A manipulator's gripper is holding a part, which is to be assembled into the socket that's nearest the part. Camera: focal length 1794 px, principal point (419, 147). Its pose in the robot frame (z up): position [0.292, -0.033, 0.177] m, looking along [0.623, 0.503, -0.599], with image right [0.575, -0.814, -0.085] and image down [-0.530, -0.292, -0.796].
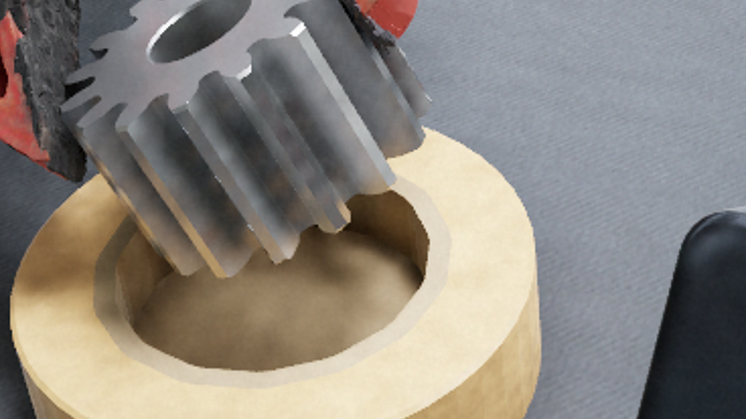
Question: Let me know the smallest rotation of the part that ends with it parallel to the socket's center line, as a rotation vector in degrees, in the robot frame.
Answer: [21, 9, 0]
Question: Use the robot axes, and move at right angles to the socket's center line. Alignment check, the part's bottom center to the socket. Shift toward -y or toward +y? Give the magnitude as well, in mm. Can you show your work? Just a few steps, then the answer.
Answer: Move to the right ≈ -4.9 mm, along [0.70, -0.71, 0.00]
Move further from the camera ≈ -3.5 mm, along [0.71, 0.70, 0.00]
y: -4.9 × -0.71 + -3.5 × 0.7 = 1.0 mm
Answer: 1.0 mm +y
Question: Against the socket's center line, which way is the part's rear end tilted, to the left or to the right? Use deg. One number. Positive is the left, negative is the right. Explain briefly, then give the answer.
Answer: Bottom at (293, 173)
20 mm back along its center line: (219, 57)
If it were straight, that would be at (273, 51)
The difference has a component of 55.0 px to the left
At about 7.74 px/mm, that's 55.0 / 7.74 = 7.1 mm
Its rear end leans asin(7.1 / 20) = 21° that way, so its bottom points to the right
Answer: +21
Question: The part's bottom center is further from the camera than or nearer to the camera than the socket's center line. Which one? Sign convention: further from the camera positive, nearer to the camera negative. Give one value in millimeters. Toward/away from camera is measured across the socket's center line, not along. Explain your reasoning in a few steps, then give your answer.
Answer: Bottom at (293, 173), socket at (272, 260)
Gap along the axis ≈ 11.7 mm
Pushed straight in, it lands at (304, 238)
Its miss has a component of 16.1 px further from the camera
Scale that way ≈ 4.58 px/mm
Offset = 16.1 / 4.58 = 3.5 mm
Answer: +3.5
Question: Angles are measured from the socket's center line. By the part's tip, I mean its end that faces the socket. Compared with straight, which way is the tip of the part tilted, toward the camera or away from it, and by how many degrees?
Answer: Toward the camera, 9°
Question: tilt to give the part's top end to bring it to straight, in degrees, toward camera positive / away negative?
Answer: +9°
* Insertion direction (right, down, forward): [0.08, 0.80, 0.60]
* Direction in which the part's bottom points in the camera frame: [0.45, 0.76, 0.47]
